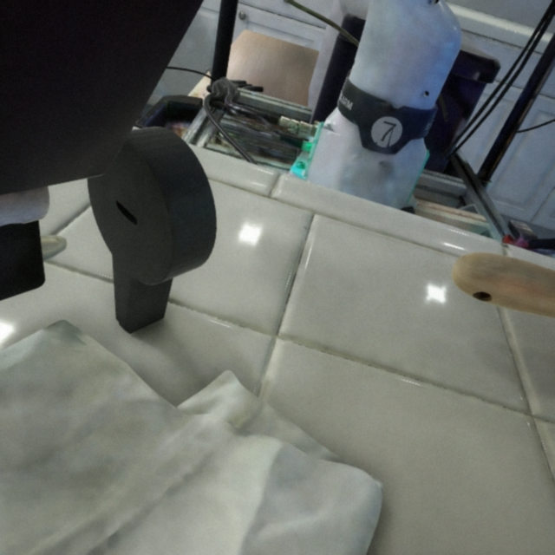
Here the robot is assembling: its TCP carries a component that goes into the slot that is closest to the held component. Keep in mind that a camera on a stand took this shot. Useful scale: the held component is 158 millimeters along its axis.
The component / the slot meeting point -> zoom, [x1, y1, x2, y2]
[20, 130, 180, 290]
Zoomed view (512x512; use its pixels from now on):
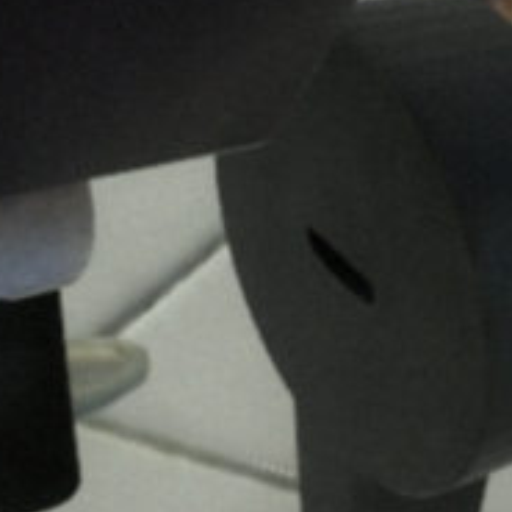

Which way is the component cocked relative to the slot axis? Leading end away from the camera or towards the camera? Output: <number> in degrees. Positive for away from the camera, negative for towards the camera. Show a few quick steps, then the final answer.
Leading end at [147, 356]
10 mm back along its center line: [30, 390]
If it were straight, that would be at [30, 389]
The difference has a component of 0.9 px away from the camera
At about 3.52 px/mm, that's 0.9 / 3.52 = 0.3 mm
Its rear end leans asin(0.3 / 10) = 2° that way, so its leading end points towards the camera
Answer: -2

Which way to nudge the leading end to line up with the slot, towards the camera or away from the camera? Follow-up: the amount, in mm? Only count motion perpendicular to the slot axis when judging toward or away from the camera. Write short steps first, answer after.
Leading end at [147, 356], slot at [339, 266]
Gap along the axis ≈ 19.1 mm
Pushed straight in, it lands at [338, 301]
Its miss has a component of 11.9 px away from the camera
Scale that way ≈ 4.76 px/mm
Offset = 11.9 / 4.76 = 2.5 mm
Answer: Towards, 2.5 mm
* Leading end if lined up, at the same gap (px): [144, 319]
